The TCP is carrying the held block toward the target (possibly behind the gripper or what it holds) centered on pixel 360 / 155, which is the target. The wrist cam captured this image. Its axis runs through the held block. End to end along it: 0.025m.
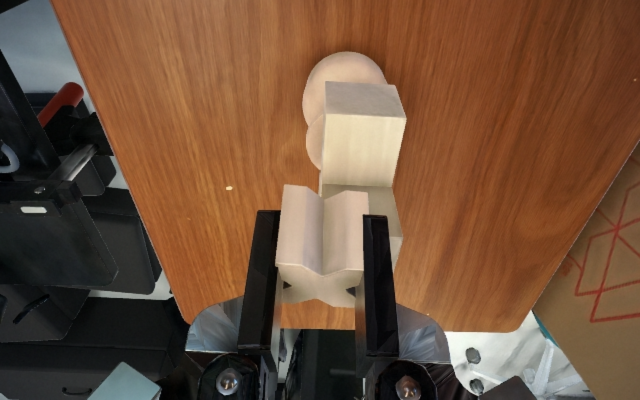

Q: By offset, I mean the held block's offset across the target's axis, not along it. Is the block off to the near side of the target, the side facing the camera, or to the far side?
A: near
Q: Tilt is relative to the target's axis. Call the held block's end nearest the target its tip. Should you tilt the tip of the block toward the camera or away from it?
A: away
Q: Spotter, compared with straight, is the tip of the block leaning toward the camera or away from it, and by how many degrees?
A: Toward the camera, 11°
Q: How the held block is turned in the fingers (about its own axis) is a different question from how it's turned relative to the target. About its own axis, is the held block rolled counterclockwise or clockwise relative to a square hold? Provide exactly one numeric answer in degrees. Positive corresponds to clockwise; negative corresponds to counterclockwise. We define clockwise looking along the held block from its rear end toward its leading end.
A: +5
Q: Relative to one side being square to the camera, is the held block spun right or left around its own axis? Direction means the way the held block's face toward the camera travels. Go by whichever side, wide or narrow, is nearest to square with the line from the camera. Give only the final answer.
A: Right
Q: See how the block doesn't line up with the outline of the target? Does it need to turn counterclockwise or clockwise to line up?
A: counterclockwise
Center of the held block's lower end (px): [320, 212]
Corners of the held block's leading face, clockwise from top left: [283, 183], [368, 191], [352, 236], [279, 230]
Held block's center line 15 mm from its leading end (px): [319, 255]
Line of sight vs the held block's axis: 54°
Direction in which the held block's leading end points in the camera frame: [0.03, -0.79, 0.61]
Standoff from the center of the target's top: 37 mm
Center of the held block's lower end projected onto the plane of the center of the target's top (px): [323, 145]
